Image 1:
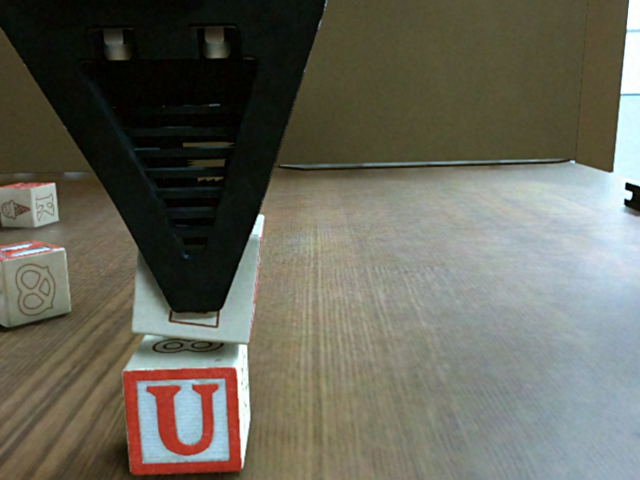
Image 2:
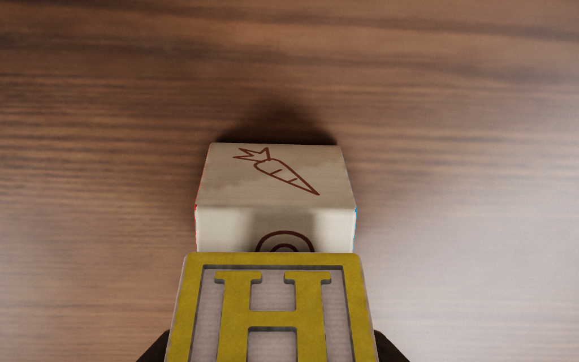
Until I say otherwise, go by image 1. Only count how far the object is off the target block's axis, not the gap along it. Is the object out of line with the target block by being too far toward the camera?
Yes
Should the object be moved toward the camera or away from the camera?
away from the camera
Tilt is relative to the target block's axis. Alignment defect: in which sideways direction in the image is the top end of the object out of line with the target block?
Right
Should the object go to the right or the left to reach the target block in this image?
The left
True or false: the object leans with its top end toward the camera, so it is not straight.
True
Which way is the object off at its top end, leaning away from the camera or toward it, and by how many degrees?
Toward the camera, 1.7°
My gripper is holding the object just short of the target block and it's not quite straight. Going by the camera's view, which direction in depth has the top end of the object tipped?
Toward the camera
